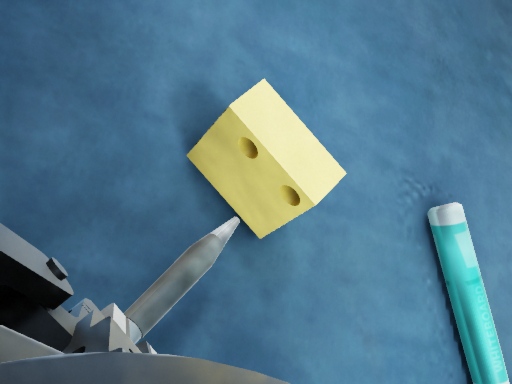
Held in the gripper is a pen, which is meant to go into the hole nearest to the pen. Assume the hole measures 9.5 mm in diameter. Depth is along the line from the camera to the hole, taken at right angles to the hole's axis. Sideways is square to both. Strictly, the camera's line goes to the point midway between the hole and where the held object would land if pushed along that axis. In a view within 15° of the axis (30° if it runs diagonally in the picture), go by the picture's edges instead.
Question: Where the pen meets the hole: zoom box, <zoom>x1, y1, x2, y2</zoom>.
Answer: <zoom>160, 130, 330, 300</zoom>
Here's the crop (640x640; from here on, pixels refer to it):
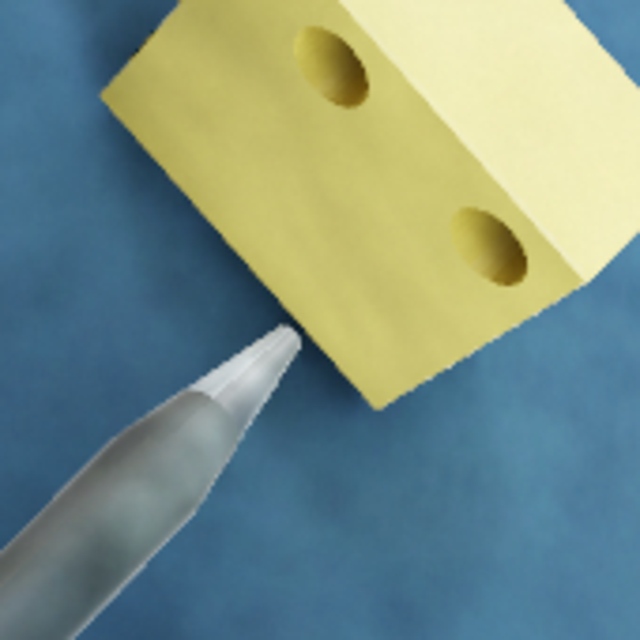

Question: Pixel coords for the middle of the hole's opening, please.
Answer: [488, 247]

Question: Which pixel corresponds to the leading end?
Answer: [288, 337]

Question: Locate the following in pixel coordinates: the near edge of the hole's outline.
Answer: [509, 227]

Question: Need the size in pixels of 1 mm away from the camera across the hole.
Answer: 5.8

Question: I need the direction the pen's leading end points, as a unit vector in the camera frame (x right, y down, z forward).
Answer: [0.55, -0.55, 0.63]

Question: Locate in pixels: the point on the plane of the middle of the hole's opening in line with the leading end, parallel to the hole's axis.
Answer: [429, 205]

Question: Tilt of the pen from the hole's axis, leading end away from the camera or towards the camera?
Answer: away

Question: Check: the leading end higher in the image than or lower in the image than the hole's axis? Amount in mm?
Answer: higher, 7 mm

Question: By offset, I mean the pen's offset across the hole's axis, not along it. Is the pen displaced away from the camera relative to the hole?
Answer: Yes

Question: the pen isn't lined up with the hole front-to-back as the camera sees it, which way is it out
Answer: back, away from the camera
